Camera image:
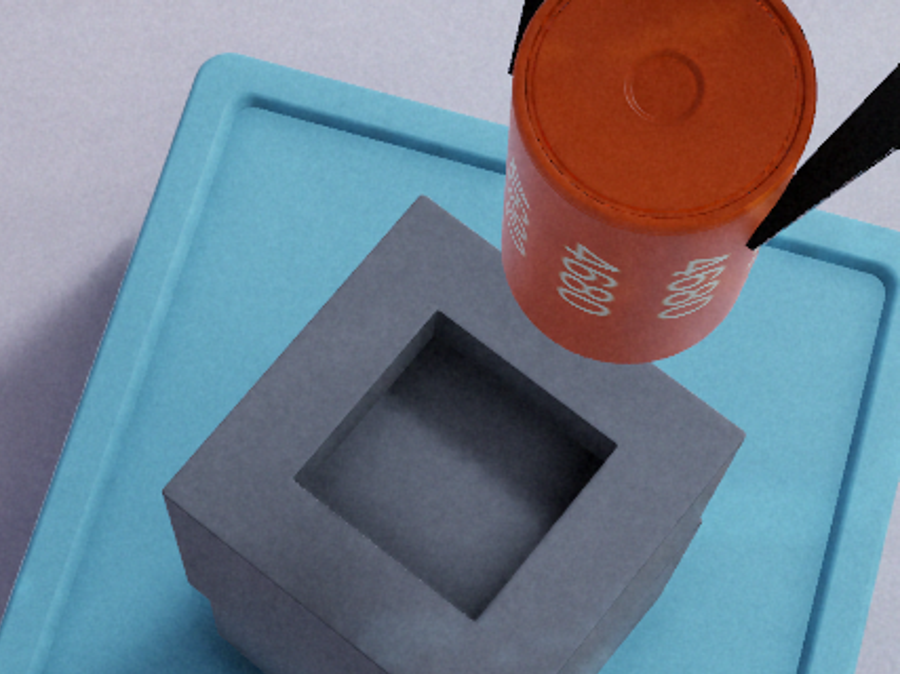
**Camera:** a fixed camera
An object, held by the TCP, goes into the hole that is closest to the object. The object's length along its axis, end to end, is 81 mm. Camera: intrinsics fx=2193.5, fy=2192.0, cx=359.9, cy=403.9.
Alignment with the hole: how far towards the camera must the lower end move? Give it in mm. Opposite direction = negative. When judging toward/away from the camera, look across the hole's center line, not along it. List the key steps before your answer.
Lower end at (624, 246), hole at (455, 462)
Gap along the axis ≈ 68.5 mm
Pushed straight in, it lands at (587, 367)
Its miss has a component of 122.2 px farther from the camera
Scale that way ≈ 4.38 px/mm
Offset = 122.2 / 4.38 = 27.9 mm
Answer: 27.9
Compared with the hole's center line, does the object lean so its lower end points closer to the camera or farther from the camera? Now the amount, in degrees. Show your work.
If it were straight, the object would be seen about 24° from end-on
It's seen about 18° from end-on
Its tail end leans 24 - 18 = 6° closer to the camera, so its lower end points farther from the camera
Answer: 6° farther
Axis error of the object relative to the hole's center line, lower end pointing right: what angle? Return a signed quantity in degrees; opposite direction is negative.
1
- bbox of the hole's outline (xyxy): [290, 308, 619, 623]
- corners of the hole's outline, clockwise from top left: (437, 308), (619, 445), (474, 623), (290, 479)
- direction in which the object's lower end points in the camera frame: [0.04, 0.23, 0.97]
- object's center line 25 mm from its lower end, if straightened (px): (641, 191)
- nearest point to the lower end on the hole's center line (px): (472, 353)
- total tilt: 6°
